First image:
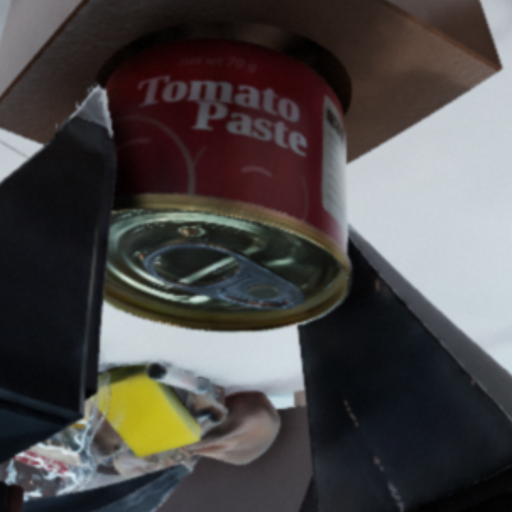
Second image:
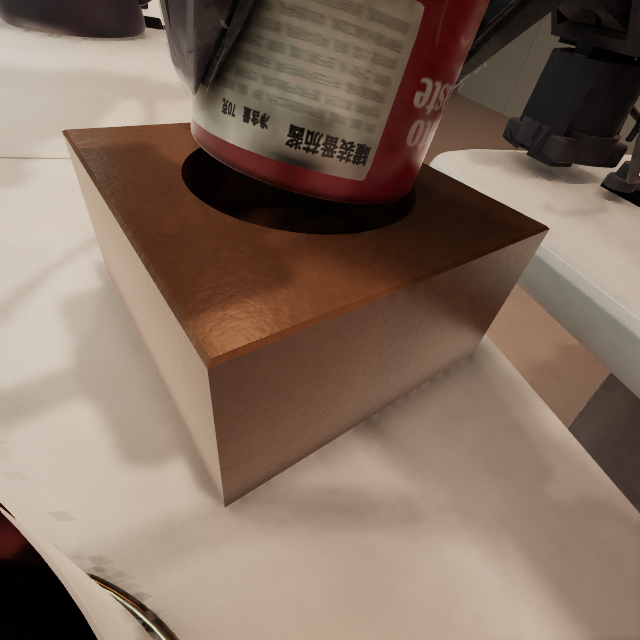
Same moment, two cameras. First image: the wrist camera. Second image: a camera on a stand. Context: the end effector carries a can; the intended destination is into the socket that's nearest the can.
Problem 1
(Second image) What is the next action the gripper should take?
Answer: Swing the can's rear end 7° left and 4° toward the camera, pivoting on its leading end. Then slide it straight in.
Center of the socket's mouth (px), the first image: (222, 104)
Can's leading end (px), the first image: (222, 119)
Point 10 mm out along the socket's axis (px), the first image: (223, 143)
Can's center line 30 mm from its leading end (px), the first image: (205, 242)
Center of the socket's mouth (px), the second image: (303, 174)
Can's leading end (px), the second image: (305, 157)
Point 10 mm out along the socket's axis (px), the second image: (307, 130)
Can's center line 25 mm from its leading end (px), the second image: (334, 28)
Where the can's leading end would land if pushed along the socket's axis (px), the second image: (304, 174)
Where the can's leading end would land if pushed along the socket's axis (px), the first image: (222, 104)

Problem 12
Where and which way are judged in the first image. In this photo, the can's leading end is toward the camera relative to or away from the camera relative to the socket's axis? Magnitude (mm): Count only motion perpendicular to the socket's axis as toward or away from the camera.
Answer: Toward, 0.2 mm

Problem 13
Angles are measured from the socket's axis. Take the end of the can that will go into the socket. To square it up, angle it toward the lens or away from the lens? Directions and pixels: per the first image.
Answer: Toward the lens

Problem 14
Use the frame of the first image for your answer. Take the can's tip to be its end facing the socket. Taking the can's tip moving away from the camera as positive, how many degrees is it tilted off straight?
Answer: 6°
